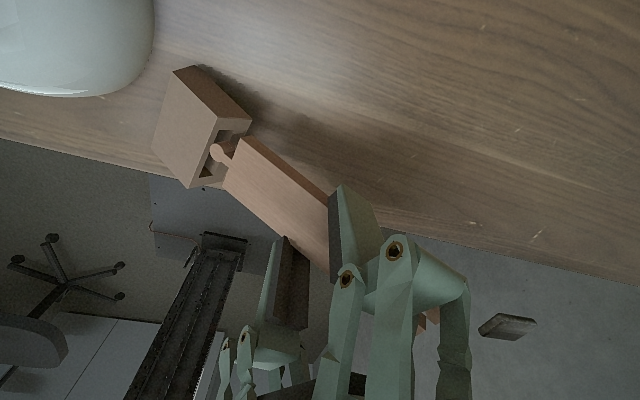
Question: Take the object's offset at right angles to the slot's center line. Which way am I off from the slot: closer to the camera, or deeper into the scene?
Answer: Closer to the camera.

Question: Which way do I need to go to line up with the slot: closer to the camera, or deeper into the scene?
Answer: Deeper into the scene.

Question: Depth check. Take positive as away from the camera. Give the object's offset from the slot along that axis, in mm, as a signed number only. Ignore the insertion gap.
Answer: -11

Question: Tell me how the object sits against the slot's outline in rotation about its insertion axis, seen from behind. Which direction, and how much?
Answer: Counterclockwise, 4 degrees

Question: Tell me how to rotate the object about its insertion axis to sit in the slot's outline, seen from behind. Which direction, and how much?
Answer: Clockwise, 4 degrees

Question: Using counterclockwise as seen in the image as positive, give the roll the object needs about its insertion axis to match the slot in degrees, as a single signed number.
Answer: -4

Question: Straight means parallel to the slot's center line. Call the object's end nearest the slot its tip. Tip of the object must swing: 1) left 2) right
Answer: 2

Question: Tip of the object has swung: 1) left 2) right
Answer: 1

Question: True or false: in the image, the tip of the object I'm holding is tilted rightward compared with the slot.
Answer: False

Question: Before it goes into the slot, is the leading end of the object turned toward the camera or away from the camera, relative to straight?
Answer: toward

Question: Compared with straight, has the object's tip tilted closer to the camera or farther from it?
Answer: Closer to the camera.
